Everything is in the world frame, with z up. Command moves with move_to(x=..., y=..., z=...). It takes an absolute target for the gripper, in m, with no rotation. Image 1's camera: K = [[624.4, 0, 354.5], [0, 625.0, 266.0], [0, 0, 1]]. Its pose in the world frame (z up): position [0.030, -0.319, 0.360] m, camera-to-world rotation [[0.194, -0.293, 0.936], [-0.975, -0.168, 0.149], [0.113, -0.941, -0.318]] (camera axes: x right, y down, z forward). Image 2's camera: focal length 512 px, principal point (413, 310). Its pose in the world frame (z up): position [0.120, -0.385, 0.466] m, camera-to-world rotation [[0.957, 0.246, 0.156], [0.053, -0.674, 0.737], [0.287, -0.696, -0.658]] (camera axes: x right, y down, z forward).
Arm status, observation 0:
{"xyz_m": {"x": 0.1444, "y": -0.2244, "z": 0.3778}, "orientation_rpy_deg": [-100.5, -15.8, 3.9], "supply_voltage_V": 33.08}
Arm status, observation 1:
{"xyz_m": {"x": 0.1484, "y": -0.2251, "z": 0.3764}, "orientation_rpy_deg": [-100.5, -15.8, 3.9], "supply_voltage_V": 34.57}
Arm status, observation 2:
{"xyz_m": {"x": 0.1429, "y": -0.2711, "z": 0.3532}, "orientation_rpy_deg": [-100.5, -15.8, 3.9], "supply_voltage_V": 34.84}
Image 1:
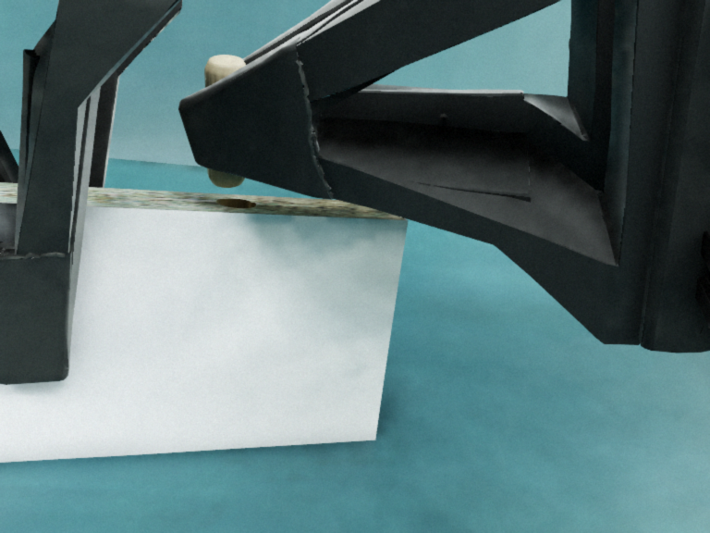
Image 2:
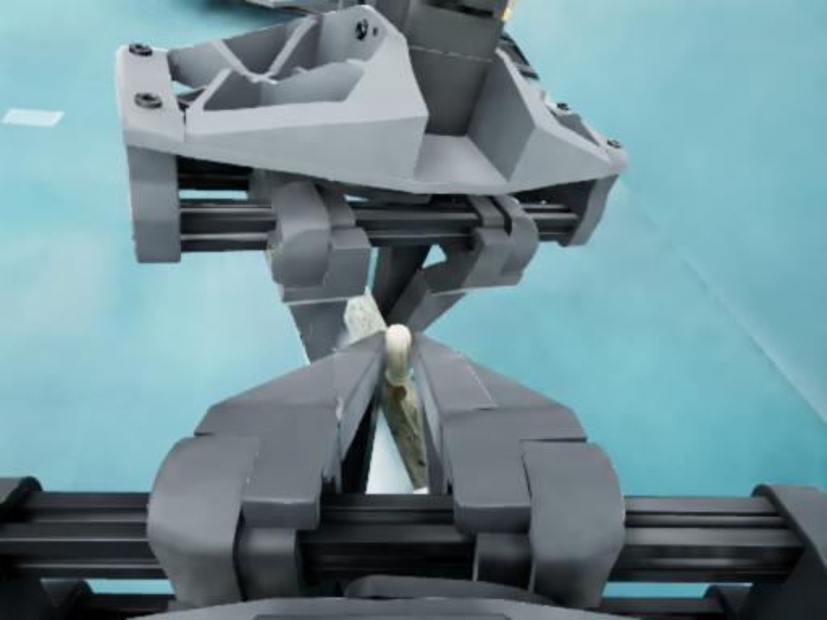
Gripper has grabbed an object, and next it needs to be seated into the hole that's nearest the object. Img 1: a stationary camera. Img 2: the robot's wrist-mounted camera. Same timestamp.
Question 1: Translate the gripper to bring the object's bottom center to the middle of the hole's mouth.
move_to(x=0.1434, y=-0.2730, z=0.3489)
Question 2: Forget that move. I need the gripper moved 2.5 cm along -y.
move_to(x=0.1429, y=-0.2961, z=0.3532)
